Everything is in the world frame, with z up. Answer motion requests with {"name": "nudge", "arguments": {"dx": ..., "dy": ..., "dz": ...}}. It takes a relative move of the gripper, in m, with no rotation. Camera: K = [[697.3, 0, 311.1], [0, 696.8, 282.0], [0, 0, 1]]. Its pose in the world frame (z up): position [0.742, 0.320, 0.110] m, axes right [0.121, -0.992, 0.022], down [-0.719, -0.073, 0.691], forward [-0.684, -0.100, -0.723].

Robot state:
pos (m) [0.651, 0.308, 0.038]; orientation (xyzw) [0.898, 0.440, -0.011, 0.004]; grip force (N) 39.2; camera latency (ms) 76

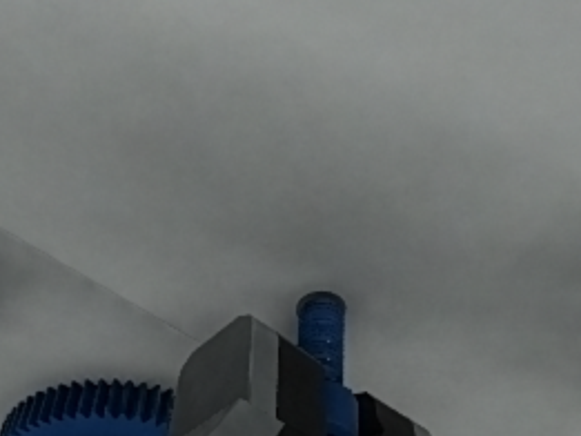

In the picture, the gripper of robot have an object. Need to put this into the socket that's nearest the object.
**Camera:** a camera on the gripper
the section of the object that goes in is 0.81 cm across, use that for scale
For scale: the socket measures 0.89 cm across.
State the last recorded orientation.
[0.898, 0.440, -0.011, 0.004]

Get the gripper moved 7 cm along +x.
{"name": "nudge", "arguments": {"dx": 0.070, "dy": 0.000, "dz": 0.000}}
